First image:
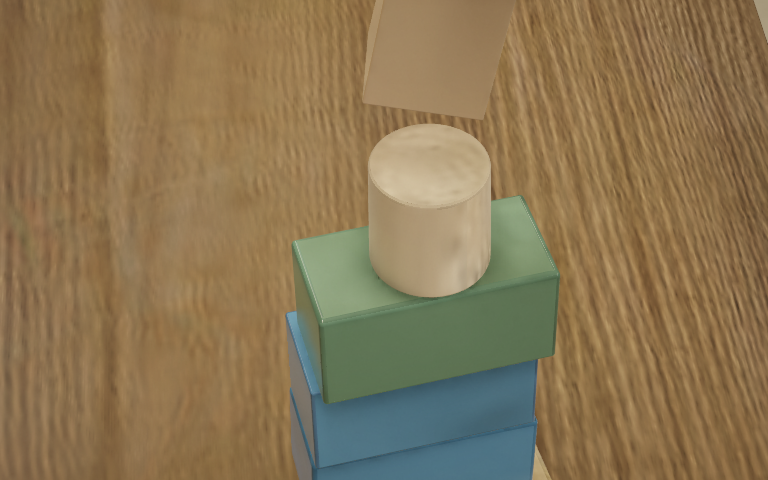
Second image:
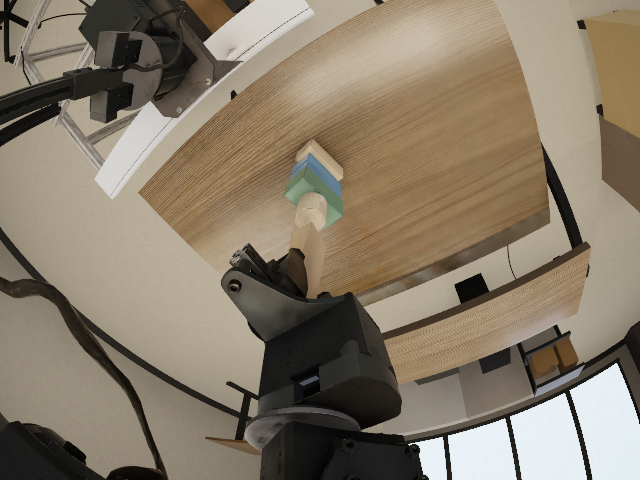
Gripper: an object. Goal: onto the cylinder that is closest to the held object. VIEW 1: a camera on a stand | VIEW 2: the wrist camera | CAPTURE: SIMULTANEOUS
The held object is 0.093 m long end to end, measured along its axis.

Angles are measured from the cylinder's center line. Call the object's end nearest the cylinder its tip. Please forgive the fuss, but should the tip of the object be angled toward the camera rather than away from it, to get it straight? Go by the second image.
Yes

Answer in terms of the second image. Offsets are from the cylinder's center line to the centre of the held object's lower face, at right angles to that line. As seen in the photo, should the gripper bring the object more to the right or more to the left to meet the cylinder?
It should bring it more to the left.

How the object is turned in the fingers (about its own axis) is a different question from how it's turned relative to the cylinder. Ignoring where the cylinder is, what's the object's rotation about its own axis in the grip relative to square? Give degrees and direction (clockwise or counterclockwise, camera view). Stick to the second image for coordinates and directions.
7.9° clockwise
